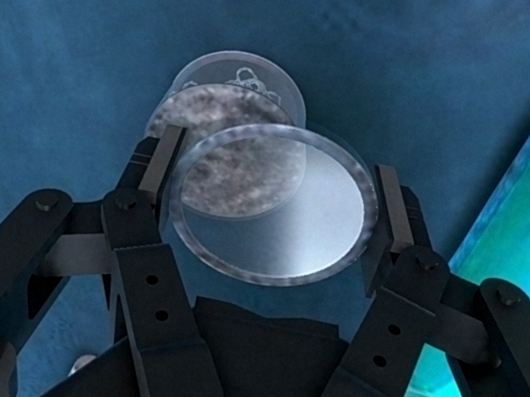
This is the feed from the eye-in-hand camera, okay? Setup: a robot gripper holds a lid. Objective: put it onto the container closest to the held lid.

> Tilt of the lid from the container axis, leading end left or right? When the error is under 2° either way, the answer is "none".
none
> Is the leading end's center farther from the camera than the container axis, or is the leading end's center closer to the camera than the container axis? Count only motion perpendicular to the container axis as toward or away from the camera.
Closer
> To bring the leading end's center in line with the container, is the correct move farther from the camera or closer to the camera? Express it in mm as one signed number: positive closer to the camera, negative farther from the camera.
-9.7
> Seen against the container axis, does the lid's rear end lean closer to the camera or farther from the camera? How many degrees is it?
Farther, 0.8°
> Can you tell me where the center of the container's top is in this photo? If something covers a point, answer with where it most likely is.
(223,155)
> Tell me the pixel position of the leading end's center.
(271,199)
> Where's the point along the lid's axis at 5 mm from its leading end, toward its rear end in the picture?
(270,210)
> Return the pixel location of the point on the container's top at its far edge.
(211,216)
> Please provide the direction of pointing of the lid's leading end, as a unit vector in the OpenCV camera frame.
[0.15, -0.51, 0.84]
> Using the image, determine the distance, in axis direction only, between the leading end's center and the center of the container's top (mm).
30.2 mm
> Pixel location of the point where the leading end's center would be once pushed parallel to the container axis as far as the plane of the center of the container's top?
(279,144)
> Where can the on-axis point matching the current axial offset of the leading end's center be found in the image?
(207,209)
